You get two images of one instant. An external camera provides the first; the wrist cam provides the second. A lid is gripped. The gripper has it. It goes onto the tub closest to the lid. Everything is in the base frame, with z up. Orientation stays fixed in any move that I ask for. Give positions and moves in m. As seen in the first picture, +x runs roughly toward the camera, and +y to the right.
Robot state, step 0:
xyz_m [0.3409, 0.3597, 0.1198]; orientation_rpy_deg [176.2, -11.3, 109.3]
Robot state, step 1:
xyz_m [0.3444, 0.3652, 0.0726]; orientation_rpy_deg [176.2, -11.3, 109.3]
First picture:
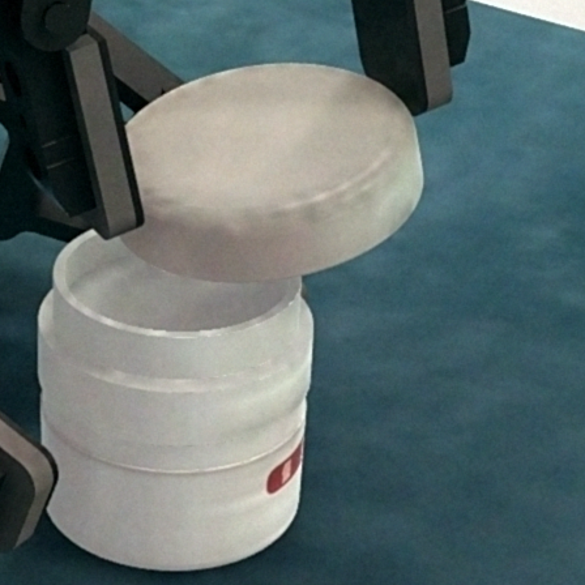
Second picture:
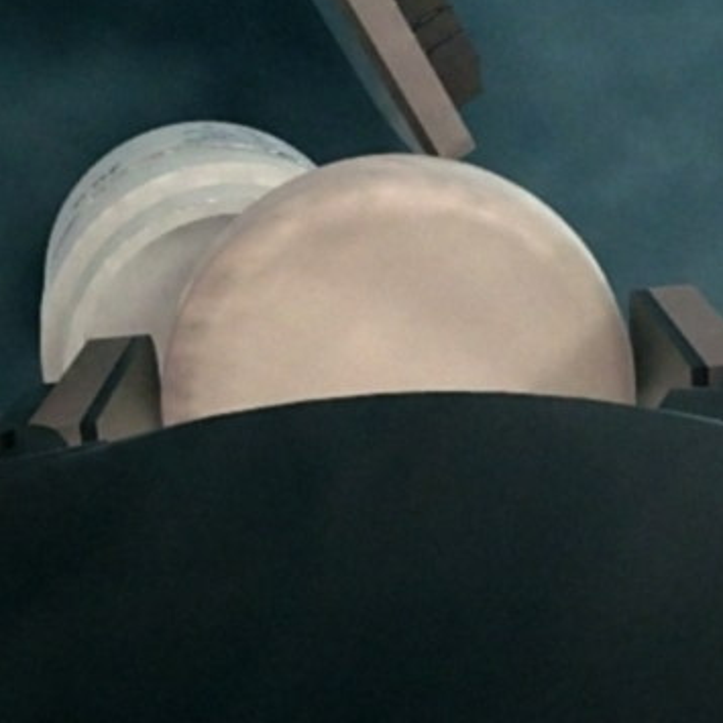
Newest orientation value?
[176.2, -11.3, 109.3]

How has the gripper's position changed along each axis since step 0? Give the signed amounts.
[0.0035, 0.0055, -0.0472]
